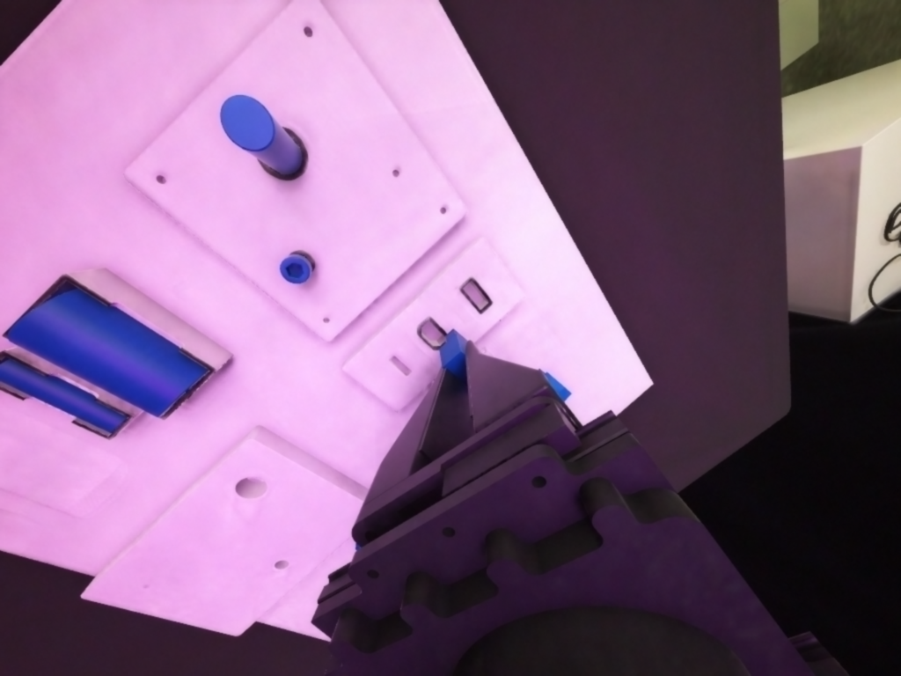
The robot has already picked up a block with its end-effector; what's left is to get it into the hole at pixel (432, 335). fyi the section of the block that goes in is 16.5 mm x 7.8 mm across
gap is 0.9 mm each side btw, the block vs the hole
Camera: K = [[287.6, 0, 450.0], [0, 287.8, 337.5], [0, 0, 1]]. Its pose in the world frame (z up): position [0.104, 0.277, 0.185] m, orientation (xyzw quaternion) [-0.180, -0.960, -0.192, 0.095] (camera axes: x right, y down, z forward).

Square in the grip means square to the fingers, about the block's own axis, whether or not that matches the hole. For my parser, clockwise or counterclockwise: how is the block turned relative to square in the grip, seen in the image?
counterclockwise

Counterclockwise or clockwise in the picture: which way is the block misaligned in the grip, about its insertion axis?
counterclockwise

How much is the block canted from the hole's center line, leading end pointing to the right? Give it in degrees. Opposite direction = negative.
7

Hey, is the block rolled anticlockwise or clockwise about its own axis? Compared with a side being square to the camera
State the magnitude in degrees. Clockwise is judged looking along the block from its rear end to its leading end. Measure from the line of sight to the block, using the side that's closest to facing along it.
30 degrees anticlockwise

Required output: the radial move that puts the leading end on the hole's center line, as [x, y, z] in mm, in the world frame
[9.7, 2.9, 0.0]

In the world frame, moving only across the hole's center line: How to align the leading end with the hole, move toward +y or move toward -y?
+y

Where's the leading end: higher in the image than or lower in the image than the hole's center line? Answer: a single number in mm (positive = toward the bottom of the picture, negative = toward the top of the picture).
-6

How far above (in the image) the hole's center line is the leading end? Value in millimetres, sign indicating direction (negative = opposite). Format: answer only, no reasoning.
6

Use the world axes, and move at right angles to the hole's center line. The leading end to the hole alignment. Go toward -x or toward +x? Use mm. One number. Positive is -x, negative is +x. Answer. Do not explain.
-10

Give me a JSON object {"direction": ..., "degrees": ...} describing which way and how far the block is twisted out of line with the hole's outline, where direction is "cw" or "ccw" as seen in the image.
{"direction": "ccw", "degrees": 6}

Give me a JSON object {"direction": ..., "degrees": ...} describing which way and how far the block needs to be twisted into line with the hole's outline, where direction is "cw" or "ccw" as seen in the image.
{"direction": "cw", "degrees": 6}

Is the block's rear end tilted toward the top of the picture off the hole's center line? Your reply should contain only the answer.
No
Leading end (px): [458, 342]
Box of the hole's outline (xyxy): [421, 321, 446, 346]
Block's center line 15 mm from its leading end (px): [463, 357]
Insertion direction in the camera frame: [-0.25, -0.33, 0.91]
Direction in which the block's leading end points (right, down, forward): [-0.12, -0.51, 0.85]
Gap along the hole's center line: 30 mm
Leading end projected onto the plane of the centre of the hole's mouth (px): [445, 325]
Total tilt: 13 degrees
